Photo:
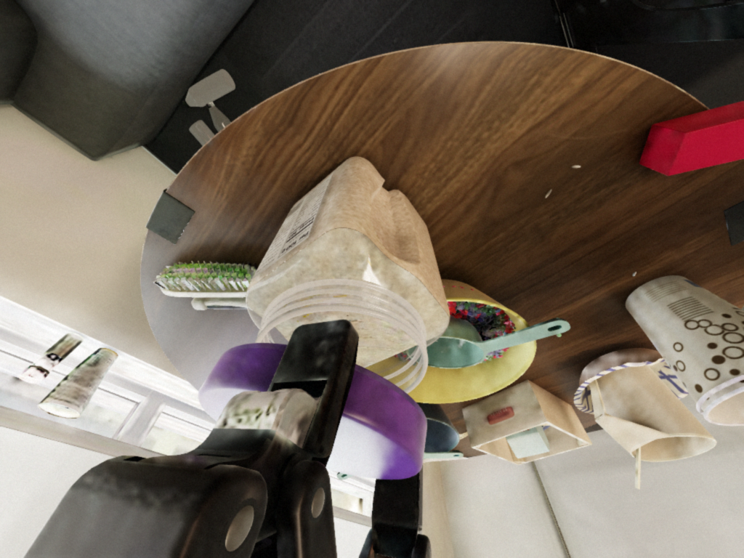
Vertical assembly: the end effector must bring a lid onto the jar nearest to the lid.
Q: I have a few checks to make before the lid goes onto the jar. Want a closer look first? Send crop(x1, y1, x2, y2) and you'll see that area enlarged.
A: crop(160, 170, 490, 500)
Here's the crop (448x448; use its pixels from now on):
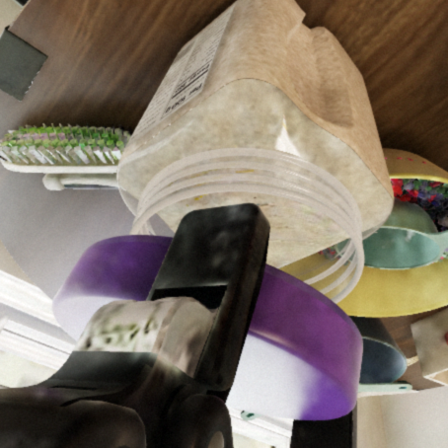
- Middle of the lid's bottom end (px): (217, 316)
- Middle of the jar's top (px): (246, 270)
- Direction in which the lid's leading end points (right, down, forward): [0.23, -0.68, 0.70]

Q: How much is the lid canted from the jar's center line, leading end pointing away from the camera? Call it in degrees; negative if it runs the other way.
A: -6

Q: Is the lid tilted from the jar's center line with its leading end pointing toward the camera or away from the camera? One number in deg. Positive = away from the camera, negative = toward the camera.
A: -6

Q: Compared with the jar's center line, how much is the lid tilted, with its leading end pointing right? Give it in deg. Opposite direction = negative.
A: 11

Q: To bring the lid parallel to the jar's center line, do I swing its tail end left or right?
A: Right
